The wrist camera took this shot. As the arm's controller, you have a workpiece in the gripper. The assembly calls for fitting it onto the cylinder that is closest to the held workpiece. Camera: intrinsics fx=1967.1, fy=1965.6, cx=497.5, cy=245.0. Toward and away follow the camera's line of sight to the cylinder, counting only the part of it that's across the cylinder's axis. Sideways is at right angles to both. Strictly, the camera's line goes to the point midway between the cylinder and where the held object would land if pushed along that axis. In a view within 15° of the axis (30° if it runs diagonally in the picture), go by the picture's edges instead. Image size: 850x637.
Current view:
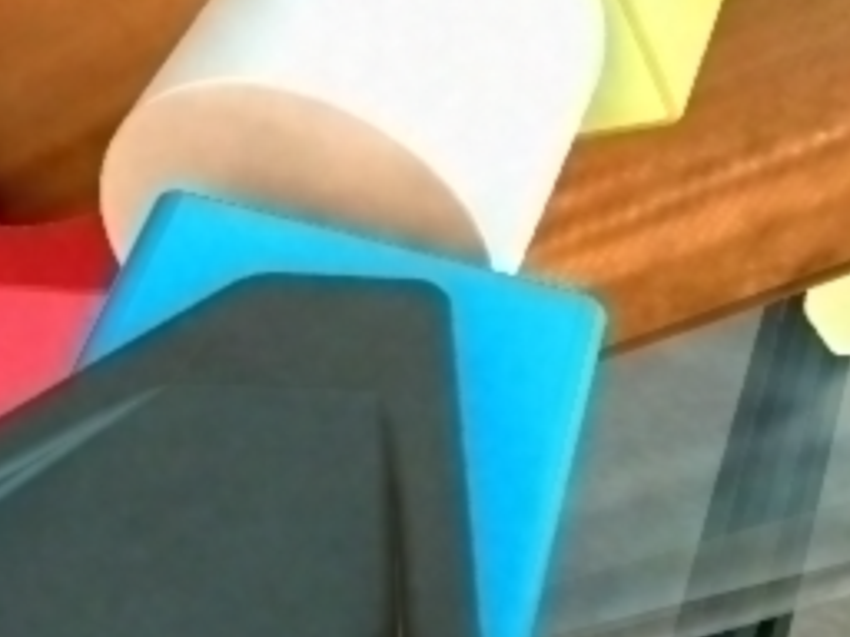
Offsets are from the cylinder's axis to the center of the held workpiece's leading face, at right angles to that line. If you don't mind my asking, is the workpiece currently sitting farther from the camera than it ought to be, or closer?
farther
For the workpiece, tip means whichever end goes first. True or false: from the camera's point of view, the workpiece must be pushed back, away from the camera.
False
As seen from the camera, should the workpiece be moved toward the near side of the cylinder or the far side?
near
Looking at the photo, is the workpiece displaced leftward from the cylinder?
No
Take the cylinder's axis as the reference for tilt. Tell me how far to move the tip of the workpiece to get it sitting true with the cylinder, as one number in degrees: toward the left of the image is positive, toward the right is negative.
-5°
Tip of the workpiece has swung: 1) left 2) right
1
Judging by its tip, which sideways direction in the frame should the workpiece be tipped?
Right
